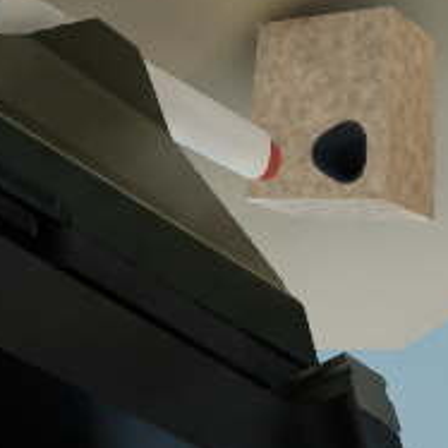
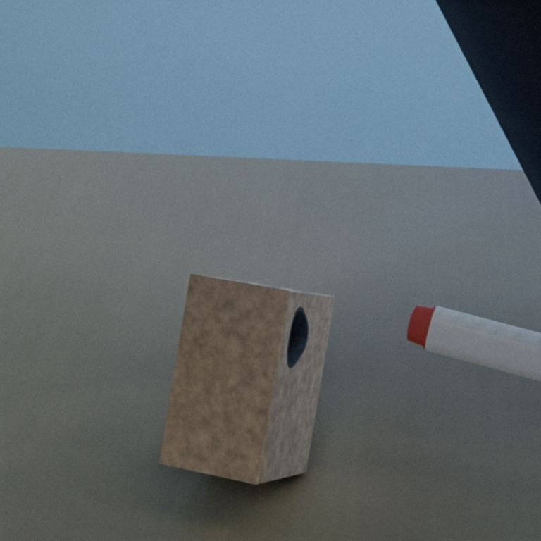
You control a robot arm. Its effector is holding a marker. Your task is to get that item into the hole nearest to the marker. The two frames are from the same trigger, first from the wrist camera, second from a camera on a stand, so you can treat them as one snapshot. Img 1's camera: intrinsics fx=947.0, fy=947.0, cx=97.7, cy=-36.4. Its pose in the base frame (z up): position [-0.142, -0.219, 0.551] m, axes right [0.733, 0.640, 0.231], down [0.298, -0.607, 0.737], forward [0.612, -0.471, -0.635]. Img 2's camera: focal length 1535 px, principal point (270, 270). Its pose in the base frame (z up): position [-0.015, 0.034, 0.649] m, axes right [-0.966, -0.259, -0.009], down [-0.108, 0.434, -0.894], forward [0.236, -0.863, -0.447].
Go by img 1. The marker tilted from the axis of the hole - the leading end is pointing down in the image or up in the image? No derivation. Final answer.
Down

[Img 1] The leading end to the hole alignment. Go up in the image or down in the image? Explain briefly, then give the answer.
Leading end at (265, 161), hole at (340, 152)
Gap along the axis ≈ 30.3 mm
Pushed straight in, it lands at (327, 187)
Its miss has a component of 38.0 px down in the image
Scale that way ≈ 3.75 px/mm
Offset = 38.0 / 3.75 = 10.1 mm
So: Up
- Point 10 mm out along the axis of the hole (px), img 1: (322, 143)
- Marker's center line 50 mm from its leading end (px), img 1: (133, 89)
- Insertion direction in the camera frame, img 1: [0.66, 0.36, 0.66]
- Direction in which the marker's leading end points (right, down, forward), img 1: [0.67, 0.44, 0.59]
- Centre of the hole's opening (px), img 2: (297, 337)
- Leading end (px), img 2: (411, 322)
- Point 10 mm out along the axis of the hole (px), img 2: (331, 343)
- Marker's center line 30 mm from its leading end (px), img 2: (517, 350)
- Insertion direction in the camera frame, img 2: [-0.93, -0.16, 0.33]
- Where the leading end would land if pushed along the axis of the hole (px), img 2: (307, 304)

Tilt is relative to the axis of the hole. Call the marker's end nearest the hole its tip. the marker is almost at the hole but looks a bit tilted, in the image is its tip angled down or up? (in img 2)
its tip is angled up.

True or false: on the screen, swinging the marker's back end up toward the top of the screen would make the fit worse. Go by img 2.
False
